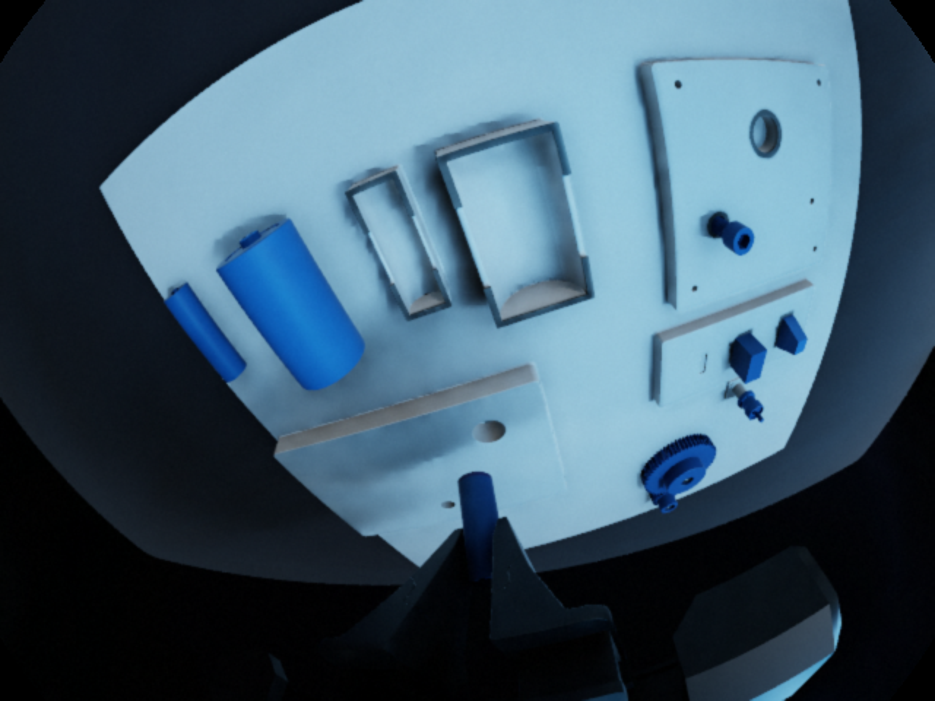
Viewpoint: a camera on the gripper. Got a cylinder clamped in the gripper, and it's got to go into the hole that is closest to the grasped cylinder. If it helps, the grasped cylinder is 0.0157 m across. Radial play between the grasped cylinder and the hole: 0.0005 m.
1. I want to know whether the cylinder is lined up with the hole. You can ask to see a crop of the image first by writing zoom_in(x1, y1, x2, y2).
zoom_in(360, 300, 640, 580)
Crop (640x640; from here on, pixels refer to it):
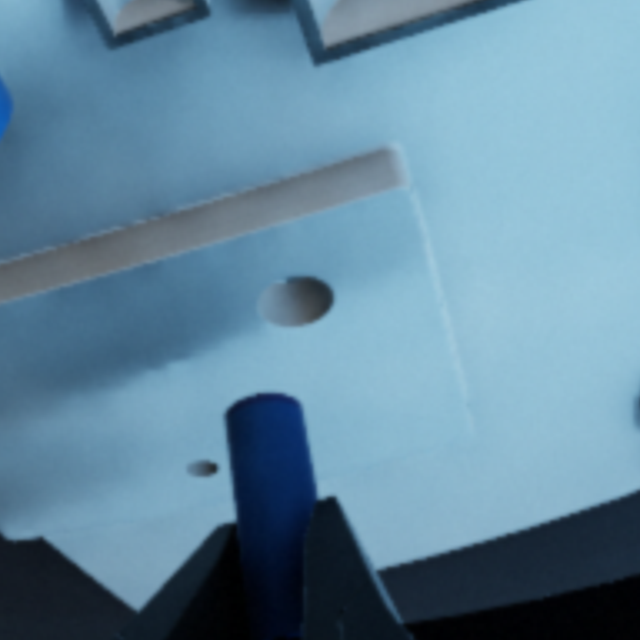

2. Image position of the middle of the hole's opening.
[295, 303]

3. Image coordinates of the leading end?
[263, 411]

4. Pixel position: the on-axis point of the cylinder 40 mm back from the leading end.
[291, 599]

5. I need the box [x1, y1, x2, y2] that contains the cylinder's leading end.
[223, 391, 302, 430]

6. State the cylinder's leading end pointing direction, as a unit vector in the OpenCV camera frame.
[-0.11, -0.65, 0.76]

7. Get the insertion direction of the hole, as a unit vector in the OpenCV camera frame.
[-0.08, -0.59, 0.80]

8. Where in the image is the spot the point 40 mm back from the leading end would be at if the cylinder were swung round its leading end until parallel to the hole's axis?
[285, 595]

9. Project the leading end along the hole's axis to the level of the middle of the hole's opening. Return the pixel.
[251, 313]

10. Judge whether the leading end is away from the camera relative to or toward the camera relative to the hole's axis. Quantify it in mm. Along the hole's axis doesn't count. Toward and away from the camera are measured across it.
Away, 1.3 mm

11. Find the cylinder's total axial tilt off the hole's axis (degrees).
4.3°

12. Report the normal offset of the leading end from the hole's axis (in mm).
10.0 mm
